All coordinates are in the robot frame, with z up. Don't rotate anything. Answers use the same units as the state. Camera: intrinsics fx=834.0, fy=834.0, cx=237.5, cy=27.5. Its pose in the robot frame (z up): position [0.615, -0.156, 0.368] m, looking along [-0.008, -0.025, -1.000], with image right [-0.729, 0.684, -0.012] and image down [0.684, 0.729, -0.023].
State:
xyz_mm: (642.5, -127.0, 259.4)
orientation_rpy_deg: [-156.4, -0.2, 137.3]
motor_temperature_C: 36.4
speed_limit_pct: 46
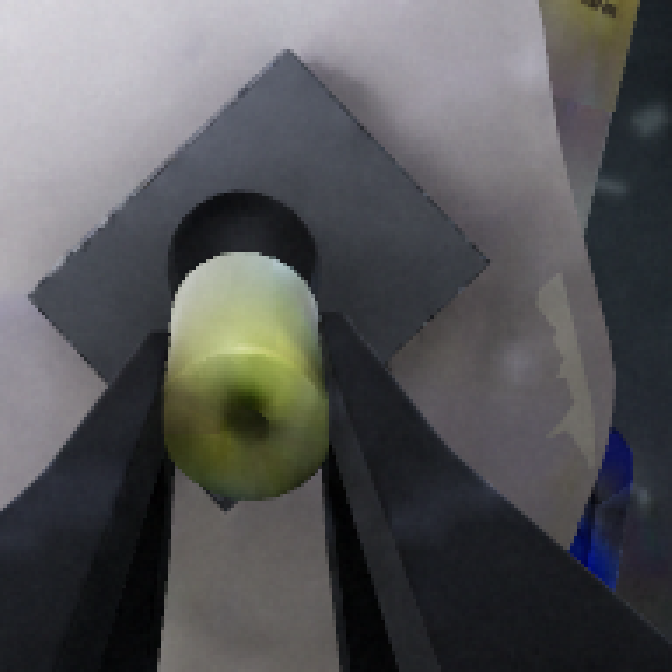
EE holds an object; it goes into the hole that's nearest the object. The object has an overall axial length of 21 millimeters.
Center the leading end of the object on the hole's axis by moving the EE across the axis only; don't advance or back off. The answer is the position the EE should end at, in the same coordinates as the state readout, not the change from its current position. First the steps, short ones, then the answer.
Now at (642.5, -127.0, 259.4)
Move by (0.4, -0.1, 0.0)
x: 642.5 + 0.4 = 642.9
y: -127.0 - 0.1 = -127.1
z: 259.4 + 0.0 = 259.4
Answer: (642.9, -127.1, 259.4)
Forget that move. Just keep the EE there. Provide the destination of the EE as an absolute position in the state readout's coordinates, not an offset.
(642.5, -127.0, 259.4)
